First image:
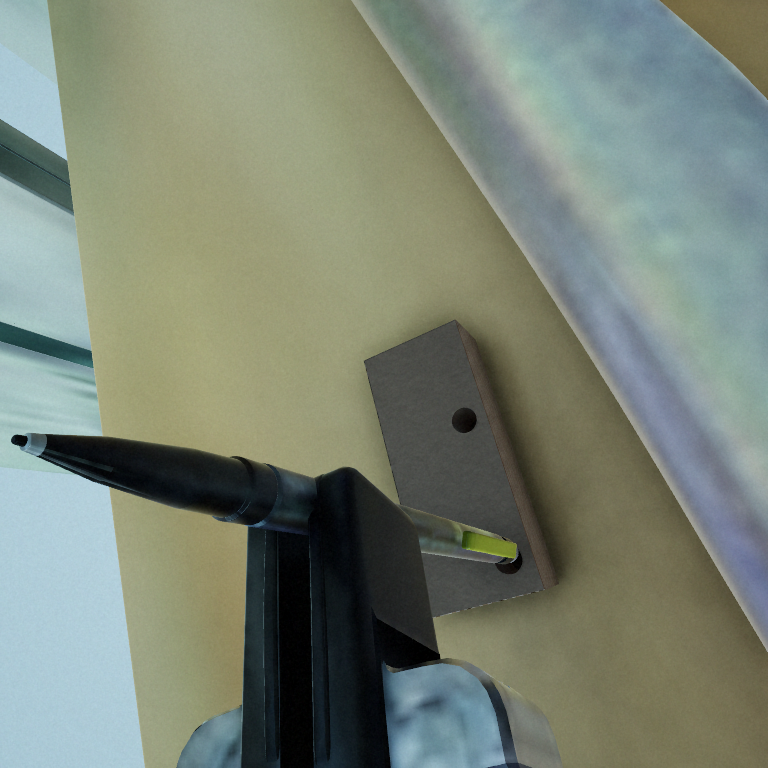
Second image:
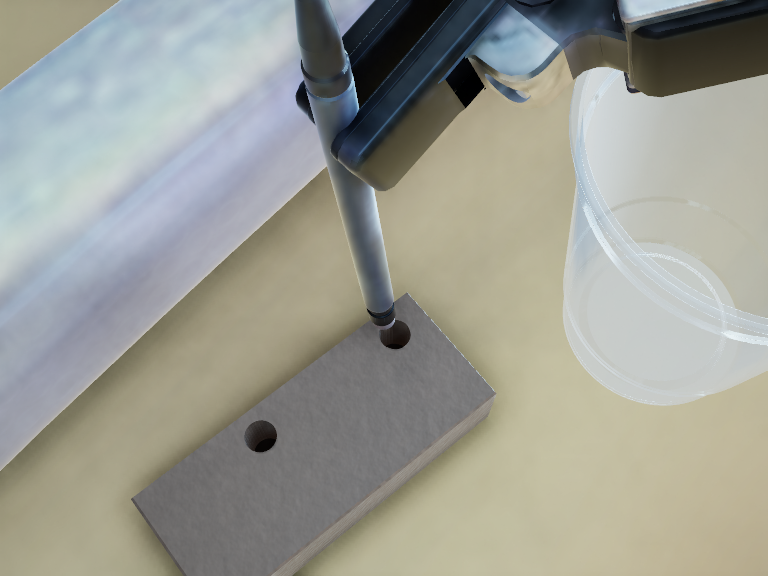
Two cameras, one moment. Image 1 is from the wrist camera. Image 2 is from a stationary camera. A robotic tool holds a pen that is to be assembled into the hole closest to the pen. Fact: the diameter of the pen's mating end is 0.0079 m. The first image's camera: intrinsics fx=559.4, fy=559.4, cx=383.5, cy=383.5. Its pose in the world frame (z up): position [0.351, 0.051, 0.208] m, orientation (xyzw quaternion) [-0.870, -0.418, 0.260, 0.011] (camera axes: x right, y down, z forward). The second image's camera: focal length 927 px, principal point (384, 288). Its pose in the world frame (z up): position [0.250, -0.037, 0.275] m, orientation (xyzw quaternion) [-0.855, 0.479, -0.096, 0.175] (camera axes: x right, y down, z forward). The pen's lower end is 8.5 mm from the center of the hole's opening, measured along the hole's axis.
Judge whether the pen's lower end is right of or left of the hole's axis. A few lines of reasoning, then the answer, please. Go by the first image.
Leading end at (508, 551), hole at (507, 559)
Gap along the axis ≈ 8.5 mm
Pushed straight in, it lands at (515, 551)
Its miss has a component of 7.7 px right
Scale that way ≈ 3.16 px/mm
Offset = 7.7 / 3.16 = 2.4 mm
Answer: Right
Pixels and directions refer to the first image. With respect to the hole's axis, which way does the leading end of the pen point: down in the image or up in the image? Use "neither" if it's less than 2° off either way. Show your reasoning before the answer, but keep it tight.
Leading end at (508, 551)
50 mm back along its center line: (449, 538)
If it were straight, that would be at (452, 557)
The difference has a component of 18.7 px up in the image
At about 4.63 px/mm, that's 18.7 / 4.63 = 4.0 mm
Its back end leans asin(4.0 / 50) = 5° that way, so its leading end points down in the image
Answer: Down
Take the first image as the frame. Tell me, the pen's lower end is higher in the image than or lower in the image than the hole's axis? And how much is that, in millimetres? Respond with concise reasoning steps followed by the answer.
Leading end at (508, 551), hole at (507, 559)
Gap along the axis ≈ 8.5 mm
Pushed straight in, it lands at (515, 551)
Its miss has a component of 8.0 px up in the image
Scale that way ≈ 3.33 px/mm
Offset = 8.0 / 3.33 = 2.4 mm
Answer: 2.4 mm higher
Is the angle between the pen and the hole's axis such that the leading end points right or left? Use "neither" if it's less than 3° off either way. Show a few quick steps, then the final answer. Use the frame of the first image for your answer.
Leading end at (508, 551)
50 mm back along its center line: (449, 538)
If it were straight, that would be at (452, 557)
The difference has a component of 2.0 px left
At about 4.21 px/mm, that's 2.0 / 4.21 = 0.5 mm
Its back end leans asin(0.5 / 50) = 1° that way, so its leading end points right
Answer: neither
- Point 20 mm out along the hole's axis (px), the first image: (490, 561)
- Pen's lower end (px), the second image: (383, 319)
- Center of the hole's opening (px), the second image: (394, 334)
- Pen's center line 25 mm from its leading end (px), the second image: (376, 288)
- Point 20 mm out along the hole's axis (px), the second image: (395, 308)
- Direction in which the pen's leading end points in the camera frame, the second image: [0.07, 0.35, 0.93]
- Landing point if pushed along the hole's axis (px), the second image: (383, 330)
